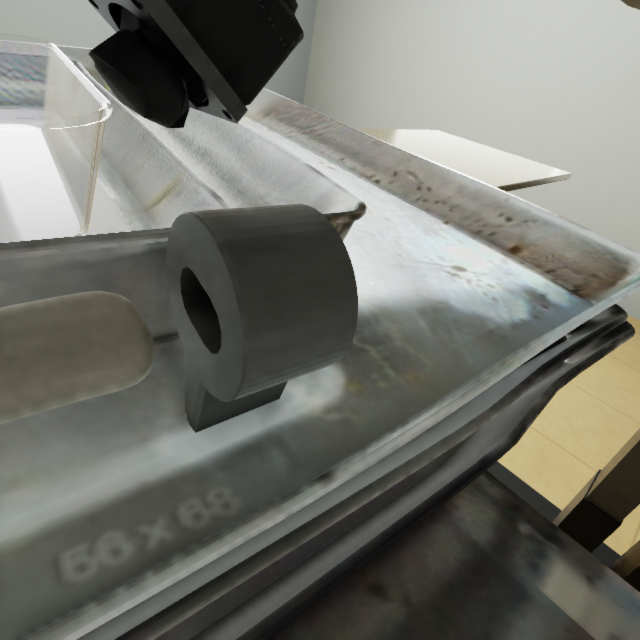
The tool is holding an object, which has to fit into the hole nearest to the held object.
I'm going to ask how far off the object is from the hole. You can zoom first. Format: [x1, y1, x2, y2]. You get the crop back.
[0, 110, 360, 470]
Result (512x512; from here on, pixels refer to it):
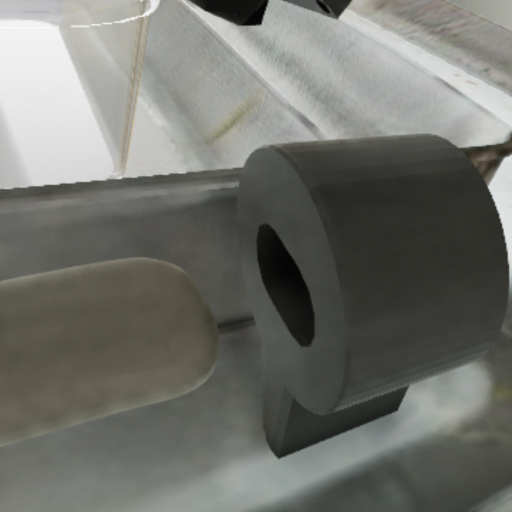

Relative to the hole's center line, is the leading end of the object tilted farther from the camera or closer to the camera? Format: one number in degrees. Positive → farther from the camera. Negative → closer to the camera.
1

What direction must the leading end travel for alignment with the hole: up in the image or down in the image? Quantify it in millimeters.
2 mm up

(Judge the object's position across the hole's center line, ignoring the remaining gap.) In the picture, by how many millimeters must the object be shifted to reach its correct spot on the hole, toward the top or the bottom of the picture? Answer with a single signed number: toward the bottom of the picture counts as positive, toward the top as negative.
-2 mm

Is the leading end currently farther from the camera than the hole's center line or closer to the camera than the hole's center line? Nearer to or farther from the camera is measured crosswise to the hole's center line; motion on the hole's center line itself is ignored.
Closer

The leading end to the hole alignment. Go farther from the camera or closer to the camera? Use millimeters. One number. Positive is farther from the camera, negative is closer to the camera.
2
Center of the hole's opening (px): [283, 284]
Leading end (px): [205, 313]
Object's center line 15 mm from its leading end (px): [105, 339]
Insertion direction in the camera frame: [0.80, -0.22, 0.56]
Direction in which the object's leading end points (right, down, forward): [0.78, -0.25, 0.58]
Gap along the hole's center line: 15 mm
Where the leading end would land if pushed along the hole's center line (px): [289, 294]
